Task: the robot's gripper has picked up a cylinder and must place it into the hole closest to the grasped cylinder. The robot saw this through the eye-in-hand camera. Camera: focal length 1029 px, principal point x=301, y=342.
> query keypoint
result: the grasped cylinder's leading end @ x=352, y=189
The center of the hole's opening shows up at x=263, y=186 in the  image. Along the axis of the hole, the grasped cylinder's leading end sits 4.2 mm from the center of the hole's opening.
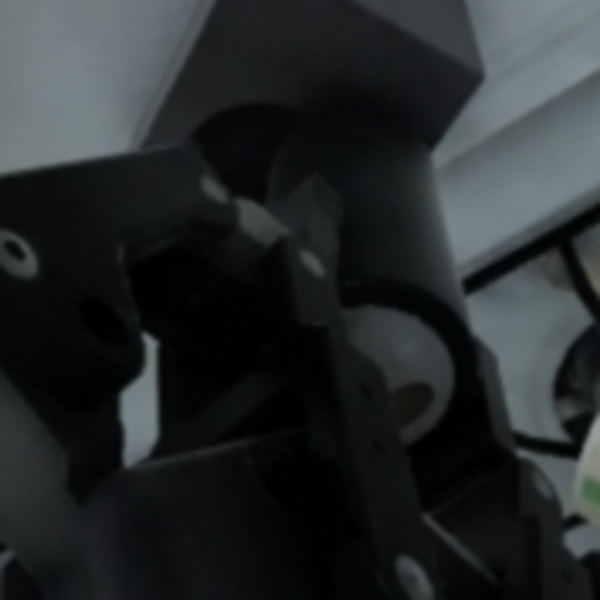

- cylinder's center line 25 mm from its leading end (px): x=354, y=228
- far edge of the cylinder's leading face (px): x=346, y=266
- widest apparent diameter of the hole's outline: 178 px
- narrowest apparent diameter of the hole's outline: 157 px
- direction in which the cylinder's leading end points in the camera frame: [0.03, -0.48, 0.88]
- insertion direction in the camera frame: [0.03, -0.60, 0.80]
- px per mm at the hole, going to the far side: 3.6
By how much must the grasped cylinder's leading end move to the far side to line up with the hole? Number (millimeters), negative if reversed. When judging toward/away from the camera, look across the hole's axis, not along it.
3
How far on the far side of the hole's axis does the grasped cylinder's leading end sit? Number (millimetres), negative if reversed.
-3
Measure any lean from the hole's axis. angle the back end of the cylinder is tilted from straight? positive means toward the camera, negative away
+8°
